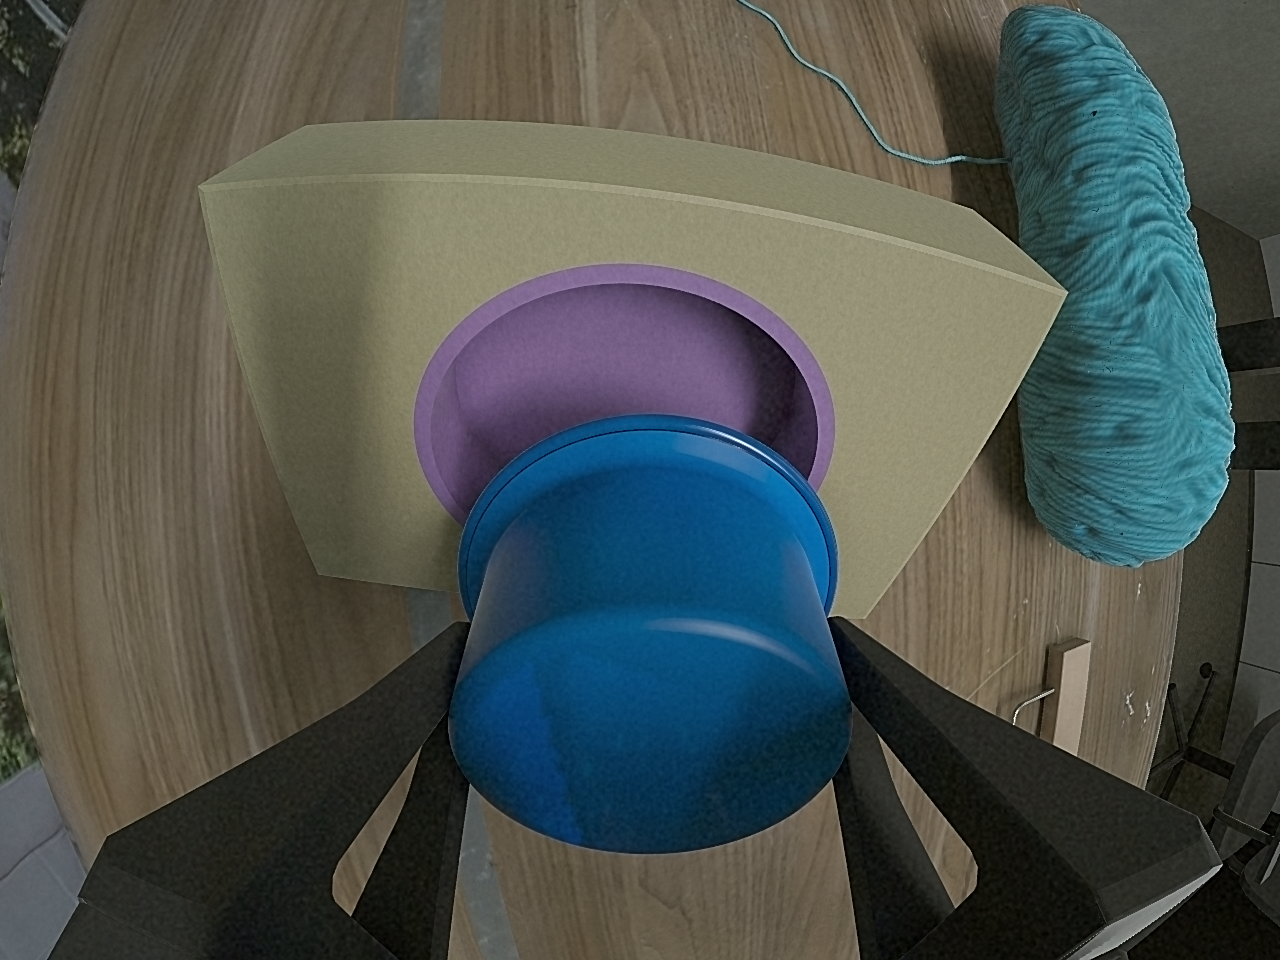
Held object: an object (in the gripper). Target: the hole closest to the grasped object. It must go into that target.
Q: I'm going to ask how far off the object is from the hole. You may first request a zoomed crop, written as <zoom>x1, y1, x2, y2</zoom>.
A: <zoom>230, 200, 990, 960</zoom>
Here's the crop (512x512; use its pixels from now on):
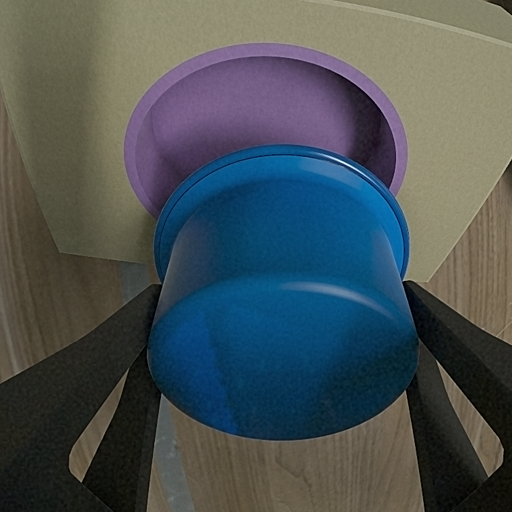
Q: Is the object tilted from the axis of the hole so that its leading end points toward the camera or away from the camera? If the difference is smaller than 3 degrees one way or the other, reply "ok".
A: Away
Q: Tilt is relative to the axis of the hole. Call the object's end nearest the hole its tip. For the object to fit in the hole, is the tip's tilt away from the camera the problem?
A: Yes
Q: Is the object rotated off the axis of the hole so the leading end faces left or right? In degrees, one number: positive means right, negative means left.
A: 0
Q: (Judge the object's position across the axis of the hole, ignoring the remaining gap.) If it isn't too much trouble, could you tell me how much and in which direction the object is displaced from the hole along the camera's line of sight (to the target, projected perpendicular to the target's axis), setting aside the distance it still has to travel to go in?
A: 19.4 mm away from the camera
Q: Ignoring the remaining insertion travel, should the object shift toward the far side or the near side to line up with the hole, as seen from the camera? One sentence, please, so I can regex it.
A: It should shift toward the near side.
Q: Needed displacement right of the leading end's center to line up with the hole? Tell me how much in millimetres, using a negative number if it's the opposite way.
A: -5.3
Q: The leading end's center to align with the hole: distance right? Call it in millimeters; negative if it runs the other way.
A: -5.3
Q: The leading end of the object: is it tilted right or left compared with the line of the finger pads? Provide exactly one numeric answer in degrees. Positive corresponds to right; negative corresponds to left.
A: 0
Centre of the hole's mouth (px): (265,176)
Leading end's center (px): (281,264)
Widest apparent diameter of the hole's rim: 261 px
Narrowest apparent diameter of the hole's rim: 197 px
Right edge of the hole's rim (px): (393,176)
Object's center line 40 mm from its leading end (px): (283,364)
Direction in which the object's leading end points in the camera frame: [0.00, -0.46, 0.89]
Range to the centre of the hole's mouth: 12.7 cm
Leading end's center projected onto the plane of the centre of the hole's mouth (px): (281,217)
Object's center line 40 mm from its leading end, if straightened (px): (283,385)
